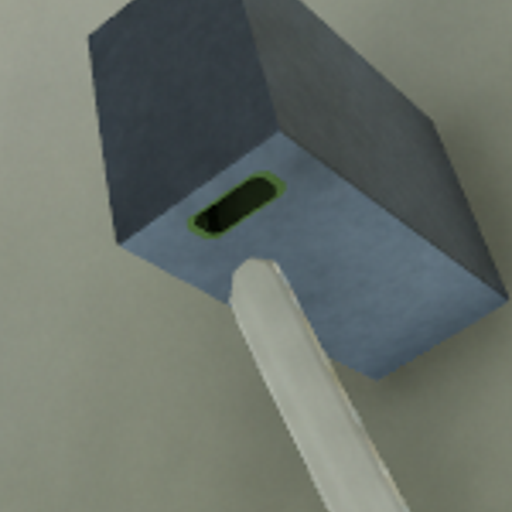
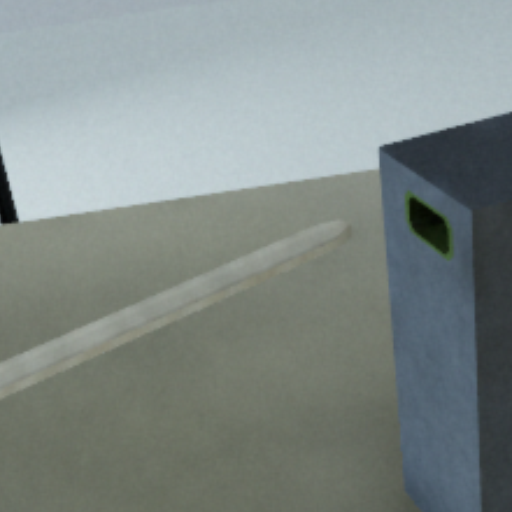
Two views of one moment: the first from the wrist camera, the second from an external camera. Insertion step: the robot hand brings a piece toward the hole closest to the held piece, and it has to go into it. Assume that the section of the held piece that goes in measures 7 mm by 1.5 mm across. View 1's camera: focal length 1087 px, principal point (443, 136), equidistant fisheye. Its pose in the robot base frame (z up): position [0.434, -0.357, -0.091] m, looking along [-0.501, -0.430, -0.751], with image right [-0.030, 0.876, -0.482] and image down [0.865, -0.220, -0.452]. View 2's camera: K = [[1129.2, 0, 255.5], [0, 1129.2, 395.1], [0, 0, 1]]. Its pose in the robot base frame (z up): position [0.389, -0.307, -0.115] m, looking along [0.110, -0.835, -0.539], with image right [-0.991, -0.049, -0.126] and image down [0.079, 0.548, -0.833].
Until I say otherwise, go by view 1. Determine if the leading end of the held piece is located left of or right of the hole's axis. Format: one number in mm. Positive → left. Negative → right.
1
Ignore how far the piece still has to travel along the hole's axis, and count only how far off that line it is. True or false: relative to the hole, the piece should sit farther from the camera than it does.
True
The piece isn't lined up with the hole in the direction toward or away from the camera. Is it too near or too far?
Too near
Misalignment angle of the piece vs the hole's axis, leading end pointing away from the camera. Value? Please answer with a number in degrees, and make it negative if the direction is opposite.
0
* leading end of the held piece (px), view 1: (245, 267)
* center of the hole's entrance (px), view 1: (235, 206)
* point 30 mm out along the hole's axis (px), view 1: (299, 441)
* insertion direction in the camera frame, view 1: [-0.31, -0.71, 0.63]
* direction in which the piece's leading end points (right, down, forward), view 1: [-0.46, -0.67, 0.59]
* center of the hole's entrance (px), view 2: (428, 225)
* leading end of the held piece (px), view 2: (346, 227)
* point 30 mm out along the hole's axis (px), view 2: (187, 292)
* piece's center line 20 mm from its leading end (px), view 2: (191, 296)
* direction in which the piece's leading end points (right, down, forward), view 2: [0.86, -0.41, 0.29]
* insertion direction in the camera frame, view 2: [0.93, -0.28, 0.22]
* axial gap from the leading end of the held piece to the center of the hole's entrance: 11 mm
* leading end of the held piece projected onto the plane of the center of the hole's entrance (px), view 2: (431, 204)
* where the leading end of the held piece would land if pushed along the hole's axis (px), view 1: (226, 189)
